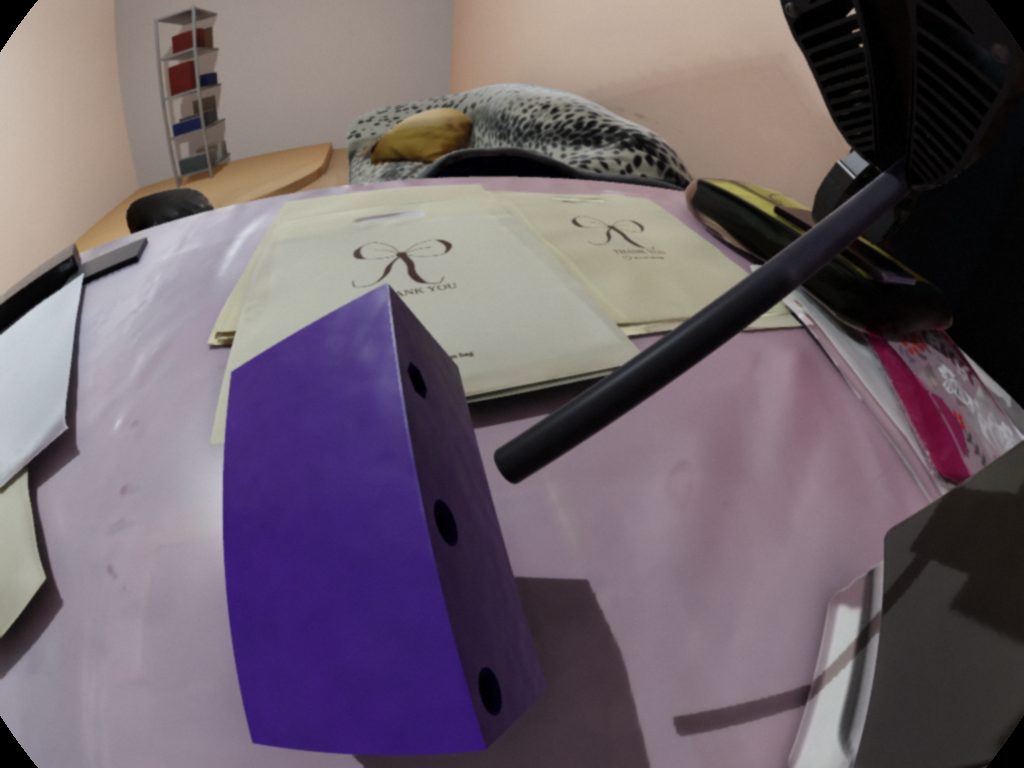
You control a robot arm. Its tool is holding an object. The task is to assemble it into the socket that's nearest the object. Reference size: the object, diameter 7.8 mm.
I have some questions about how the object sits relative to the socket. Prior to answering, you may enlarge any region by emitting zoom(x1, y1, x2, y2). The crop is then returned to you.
zoom(350, 350, 630, 630)
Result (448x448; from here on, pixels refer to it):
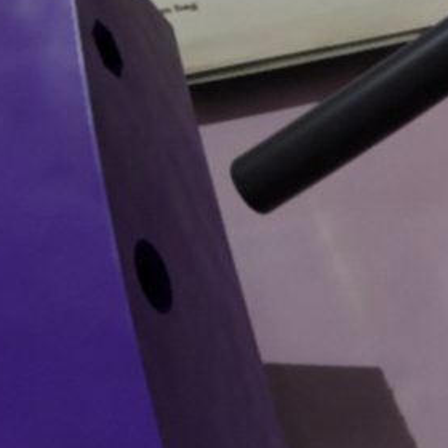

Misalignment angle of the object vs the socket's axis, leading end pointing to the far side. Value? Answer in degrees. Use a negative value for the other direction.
5

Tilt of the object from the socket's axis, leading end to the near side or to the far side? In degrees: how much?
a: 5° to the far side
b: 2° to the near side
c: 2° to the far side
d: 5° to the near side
a

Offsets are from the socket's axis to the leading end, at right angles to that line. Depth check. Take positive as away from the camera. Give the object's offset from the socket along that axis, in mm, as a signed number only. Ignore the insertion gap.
+5.9

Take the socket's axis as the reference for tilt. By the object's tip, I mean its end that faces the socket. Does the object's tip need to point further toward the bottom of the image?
No

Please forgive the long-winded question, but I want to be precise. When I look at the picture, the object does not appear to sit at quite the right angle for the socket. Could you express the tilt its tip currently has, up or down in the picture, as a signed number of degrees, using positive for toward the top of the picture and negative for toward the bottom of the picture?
-12°
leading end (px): [245, 190]
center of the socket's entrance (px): [153, 276]
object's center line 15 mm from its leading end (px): [347, 124]
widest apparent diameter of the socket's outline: 80 px
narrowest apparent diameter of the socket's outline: 30 px
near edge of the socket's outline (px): [139, 282]
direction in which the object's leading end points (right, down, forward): [-0.81, 0.56, 0.16]
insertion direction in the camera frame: [-0.92, 0.37, 0.12]
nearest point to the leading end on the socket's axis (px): [252, 243]
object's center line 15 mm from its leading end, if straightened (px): [359, 147]
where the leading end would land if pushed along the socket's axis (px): [153, 223]
